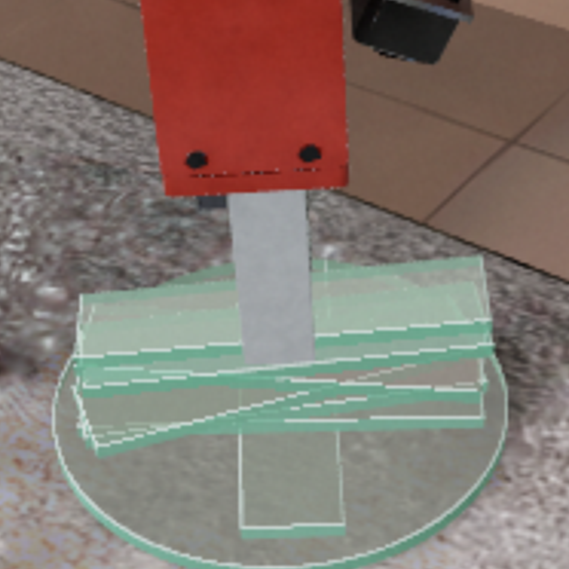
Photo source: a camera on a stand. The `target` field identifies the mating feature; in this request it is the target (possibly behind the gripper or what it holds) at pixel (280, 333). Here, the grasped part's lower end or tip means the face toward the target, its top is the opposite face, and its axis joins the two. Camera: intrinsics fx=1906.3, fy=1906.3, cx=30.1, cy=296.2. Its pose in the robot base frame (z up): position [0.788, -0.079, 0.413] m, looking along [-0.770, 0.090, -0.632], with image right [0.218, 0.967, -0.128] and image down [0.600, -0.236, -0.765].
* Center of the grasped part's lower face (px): (279, 317)
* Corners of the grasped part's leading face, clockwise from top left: (83, 304), (482, 266), (491, 331), (77, 369)
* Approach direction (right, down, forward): [0.13, 0.76, 0.63]
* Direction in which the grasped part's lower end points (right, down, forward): [0.20, 0.76, 0.62]
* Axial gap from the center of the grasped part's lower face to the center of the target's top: 6.3 mm
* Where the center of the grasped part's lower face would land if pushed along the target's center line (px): (280, 333)

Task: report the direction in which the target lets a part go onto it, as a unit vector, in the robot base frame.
[0.00, 0.00, -1.00]

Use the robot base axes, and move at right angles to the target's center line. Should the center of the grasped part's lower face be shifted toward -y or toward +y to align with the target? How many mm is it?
0.0 mm

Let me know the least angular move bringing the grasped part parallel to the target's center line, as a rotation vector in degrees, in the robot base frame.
[-4, 1, 0]

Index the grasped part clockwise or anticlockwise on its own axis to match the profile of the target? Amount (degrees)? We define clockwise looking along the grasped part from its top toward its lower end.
Anticlockwise, 6°

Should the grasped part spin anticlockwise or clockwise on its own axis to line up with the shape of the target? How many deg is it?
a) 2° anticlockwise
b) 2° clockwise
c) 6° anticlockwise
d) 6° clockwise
c

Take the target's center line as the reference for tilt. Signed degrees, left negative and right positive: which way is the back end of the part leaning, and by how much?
-4°

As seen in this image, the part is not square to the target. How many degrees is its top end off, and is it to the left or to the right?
4 degrees, to the left
